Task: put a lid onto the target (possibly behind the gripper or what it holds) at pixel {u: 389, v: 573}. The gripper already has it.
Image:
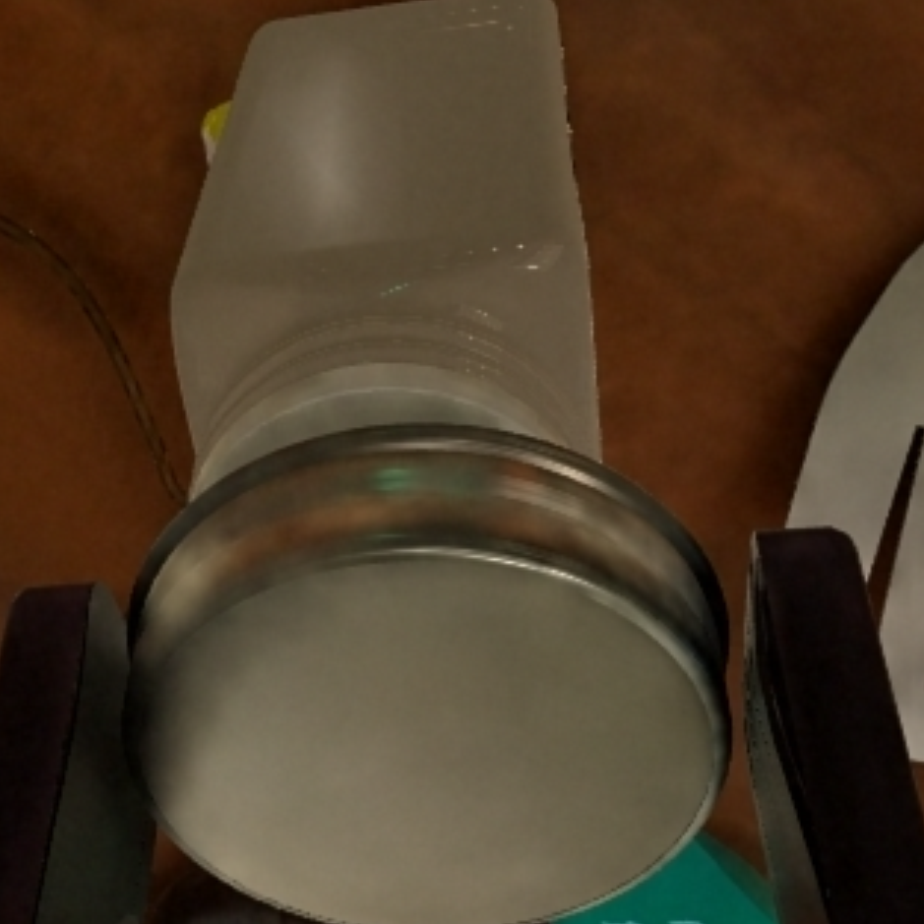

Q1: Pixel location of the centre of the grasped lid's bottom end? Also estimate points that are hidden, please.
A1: (424, 650)
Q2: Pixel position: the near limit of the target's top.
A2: (394, 390)
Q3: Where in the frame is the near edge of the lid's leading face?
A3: (434, 417)
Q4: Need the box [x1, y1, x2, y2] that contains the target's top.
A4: [180, 390, 601, 730]
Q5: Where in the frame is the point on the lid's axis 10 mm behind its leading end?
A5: (422, 754)
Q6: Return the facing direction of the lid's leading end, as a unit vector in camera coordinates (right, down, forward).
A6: [0.06, -0.68, 0.73]
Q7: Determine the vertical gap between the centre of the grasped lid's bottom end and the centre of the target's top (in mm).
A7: 28.0 mm
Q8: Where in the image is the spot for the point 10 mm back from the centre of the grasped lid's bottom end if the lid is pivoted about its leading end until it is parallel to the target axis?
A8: (422, 740)
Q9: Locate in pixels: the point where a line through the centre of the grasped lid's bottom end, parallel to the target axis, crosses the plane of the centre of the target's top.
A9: (427, 450)
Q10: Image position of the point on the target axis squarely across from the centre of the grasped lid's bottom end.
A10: (380, 781)
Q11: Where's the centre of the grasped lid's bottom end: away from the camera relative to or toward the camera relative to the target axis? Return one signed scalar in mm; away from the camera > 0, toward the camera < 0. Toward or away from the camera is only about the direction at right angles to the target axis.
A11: -13.5
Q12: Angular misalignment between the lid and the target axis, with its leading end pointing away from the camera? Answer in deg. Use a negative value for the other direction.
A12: -8
